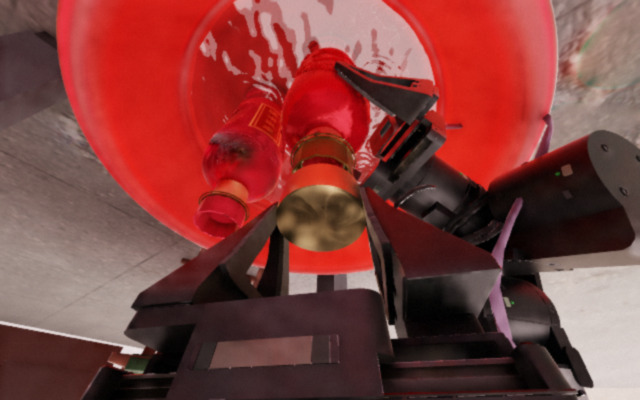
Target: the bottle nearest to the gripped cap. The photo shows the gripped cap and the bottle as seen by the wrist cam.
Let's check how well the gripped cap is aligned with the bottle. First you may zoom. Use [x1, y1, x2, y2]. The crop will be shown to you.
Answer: [260, 120, 410, 270]
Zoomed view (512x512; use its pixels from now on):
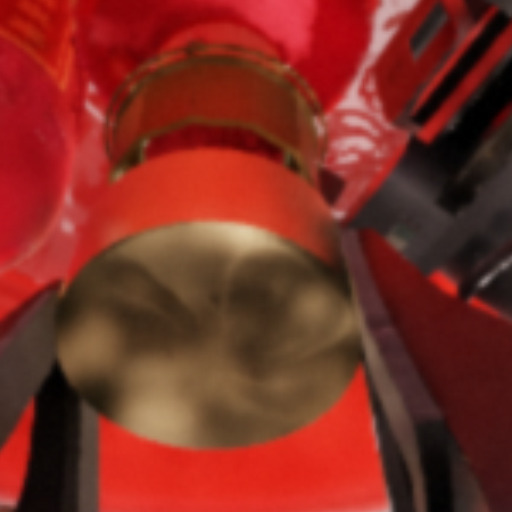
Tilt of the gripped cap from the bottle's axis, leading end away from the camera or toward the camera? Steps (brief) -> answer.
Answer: If it were straight, the gripped cap would be seen about 46° from end-on
It's seen about 37° from end-on
Its rear end leans 46 - 37 = 9° toward the camera, so its leading end points away from the camera
Answer: away
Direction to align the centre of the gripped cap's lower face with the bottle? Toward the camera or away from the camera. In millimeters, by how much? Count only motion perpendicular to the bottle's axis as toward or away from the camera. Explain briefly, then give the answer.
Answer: Leading end at (211, 265), bottle at (211, 205)
Gap along the axis ≈ 18.4 mm
Pushed straight on, it lands at (215, 198)
Its miss has a component of 7.7 px toward the camera
Scale that way ≈ 3.86 px/mm
Offset = 7.7 / 3.86 = 2.0 mm
Answer: 2.0 mm away
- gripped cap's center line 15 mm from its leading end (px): (209, 320)
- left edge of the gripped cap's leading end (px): (79, 259)
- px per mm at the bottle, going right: 5.1
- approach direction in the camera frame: [0.04, -0.72, 0.69]
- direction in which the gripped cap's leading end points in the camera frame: [0.03, -0.61, 0.79]
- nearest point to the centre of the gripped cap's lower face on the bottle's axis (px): (208, 273)
